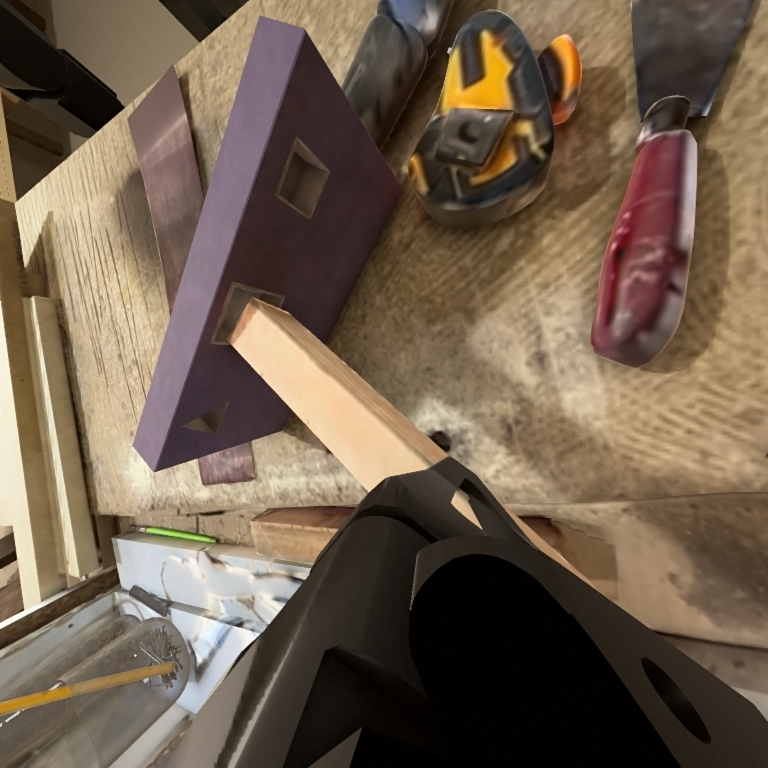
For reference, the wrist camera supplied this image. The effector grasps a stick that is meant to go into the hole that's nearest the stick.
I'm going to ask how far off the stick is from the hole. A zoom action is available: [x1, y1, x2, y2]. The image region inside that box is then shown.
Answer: [200, 200, 440, 440]
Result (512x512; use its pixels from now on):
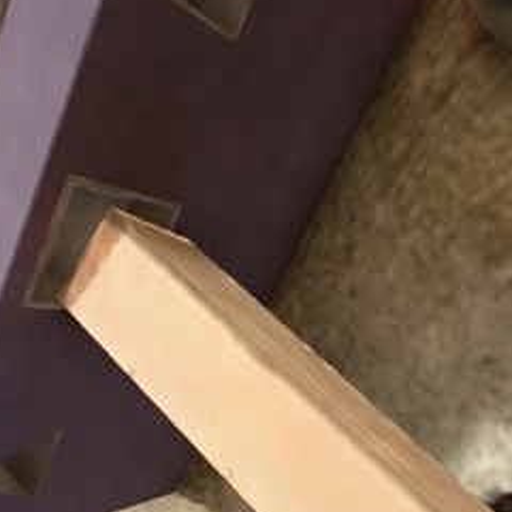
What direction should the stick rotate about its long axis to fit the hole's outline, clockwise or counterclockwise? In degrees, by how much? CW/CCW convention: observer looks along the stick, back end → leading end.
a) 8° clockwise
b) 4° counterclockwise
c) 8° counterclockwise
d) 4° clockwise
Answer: c
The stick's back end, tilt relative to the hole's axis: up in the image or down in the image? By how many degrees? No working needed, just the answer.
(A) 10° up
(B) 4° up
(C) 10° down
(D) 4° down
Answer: D
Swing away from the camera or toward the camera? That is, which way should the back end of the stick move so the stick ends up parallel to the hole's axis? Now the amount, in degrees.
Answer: away, 2°
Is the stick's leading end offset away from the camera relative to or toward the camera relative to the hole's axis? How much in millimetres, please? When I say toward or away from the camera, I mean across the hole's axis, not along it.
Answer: away, 2.9 mm
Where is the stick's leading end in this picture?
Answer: [126, 266]
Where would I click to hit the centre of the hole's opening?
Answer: [107, 252]
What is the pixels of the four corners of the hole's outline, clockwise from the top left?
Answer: [72, 181], [176, 209], [134, 307], [29, 302]
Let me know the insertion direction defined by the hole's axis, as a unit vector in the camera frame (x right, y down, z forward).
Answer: [-0.77, -0.57, 0.29]
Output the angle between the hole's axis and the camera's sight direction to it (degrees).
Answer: 45°
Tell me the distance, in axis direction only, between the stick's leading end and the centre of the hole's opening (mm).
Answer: 4.7 mm
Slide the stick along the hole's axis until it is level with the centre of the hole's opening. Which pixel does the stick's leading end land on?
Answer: [115, 257]
